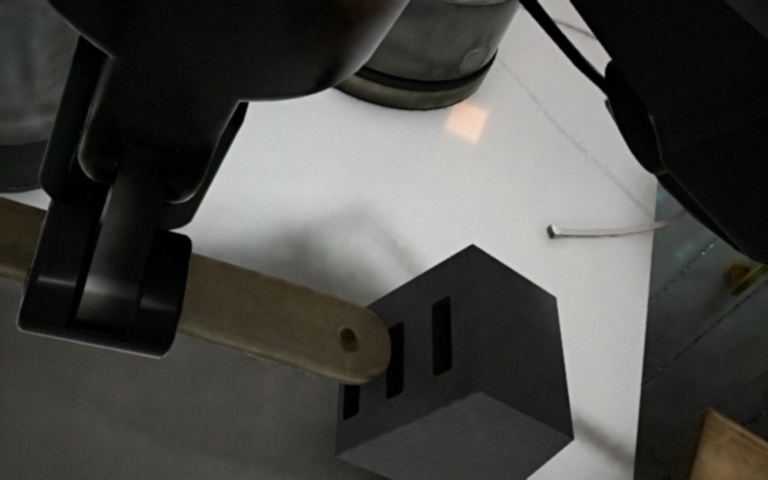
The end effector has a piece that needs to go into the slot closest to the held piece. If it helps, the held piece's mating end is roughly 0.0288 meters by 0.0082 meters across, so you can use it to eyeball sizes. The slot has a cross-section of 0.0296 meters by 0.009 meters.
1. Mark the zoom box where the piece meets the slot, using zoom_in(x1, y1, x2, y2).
zoom_in(70, 110, 440, 480)
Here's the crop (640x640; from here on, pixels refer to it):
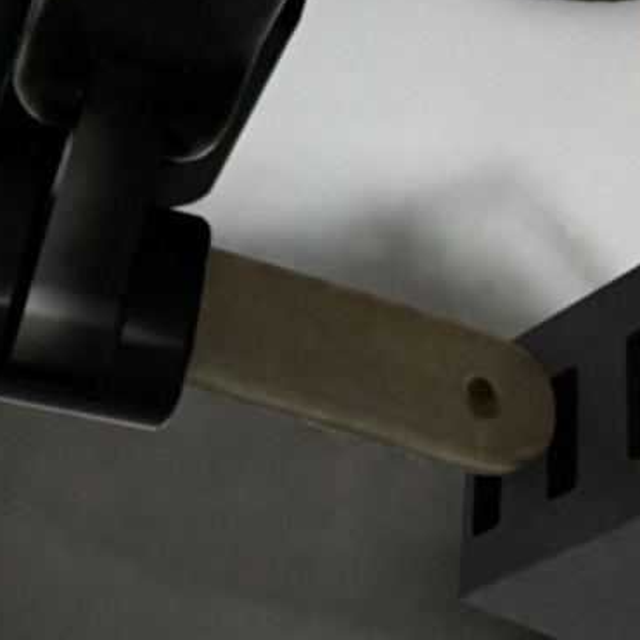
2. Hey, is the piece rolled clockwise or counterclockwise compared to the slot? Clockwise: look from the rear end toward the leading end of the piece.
clockwise
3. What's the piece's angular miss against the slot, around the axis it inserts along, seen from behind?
4 degrees clockwise
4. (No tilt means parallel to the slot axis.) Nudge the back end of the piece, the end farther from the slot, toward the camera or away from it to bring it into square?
Toward the camera
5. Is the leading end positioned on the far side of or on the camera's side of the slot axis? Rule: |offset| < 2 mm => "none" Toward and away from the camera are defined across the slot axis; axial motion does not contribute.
none
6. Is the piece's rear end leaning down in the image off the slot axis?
yes
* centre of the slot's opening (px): (562, 431)
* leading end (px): (547, 422)
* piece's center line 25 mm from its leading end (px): (441, 390)
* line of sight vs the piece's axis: 62°
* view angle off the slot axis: 54°
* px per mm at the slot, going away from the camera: 2.9
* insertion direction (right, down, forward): [0.73, 0.44, 0.53]
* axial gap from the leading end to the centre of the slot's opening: 0.5 cm
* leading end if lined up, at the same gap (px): (546, 423)
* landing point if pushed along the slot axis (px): (563, 430)
